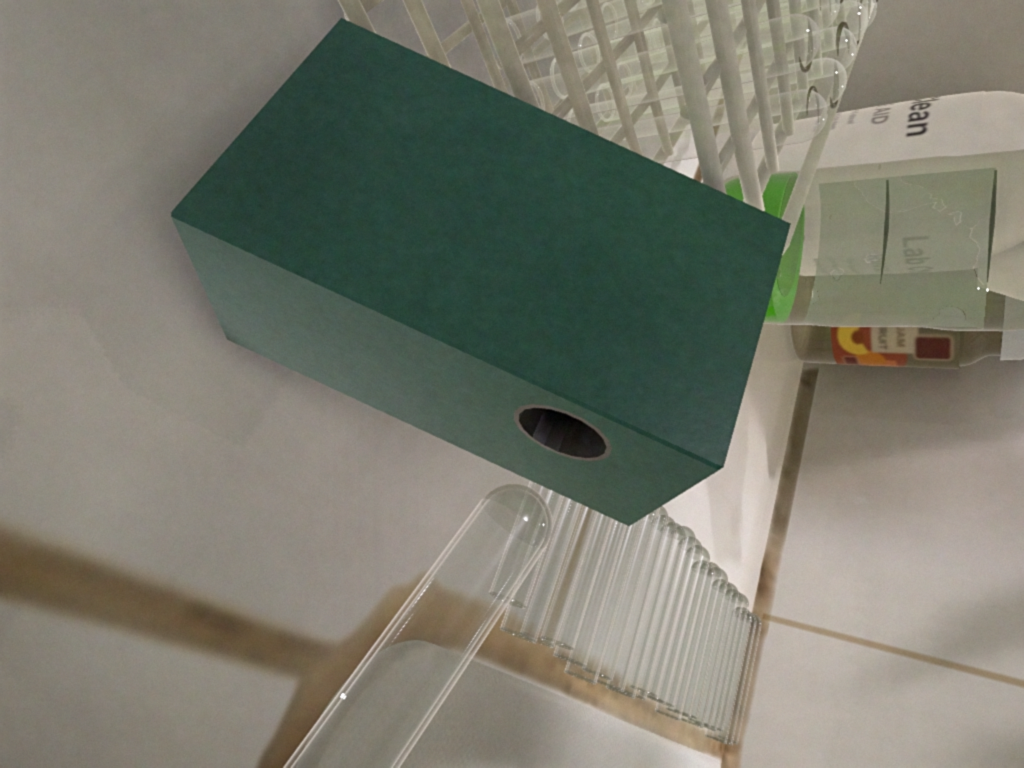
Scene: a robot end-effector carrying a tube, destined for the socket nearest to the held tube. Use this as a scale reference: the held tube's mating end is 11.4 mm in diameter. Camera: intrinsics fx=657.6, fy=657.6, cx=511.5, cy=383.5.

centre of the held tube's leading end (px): [534, 492]
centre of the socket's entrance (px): [561, 433]
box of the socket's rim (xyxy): [518, 407, 606, 457]
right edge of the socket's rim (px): [605, 452]
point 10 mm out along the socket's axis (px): [536, 493]
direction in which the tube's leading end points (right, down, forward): [0.57, -0.72, 0.41]
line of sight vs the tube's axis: 72.4°
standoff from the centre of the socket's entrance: 9 mm
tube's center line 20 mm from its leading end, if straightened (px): [479, 625]
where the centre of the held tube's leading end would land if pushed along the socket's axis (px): [555, 441]
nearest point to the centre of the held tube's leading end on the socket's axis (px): [540, 486]
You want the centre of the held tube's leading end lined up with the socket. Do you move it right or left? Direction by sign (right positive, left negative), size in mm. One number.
0
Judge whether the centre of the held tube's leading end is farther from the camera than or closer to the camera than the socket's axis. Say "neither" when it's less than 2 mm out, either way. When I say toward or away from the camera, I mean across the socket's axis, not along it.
farther
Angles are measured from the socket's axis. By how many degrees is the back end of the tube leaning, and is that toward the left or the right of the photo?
12.0°, toward the left.
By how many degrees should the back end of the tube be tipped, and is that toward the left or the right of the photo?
12.0°, toward the right.
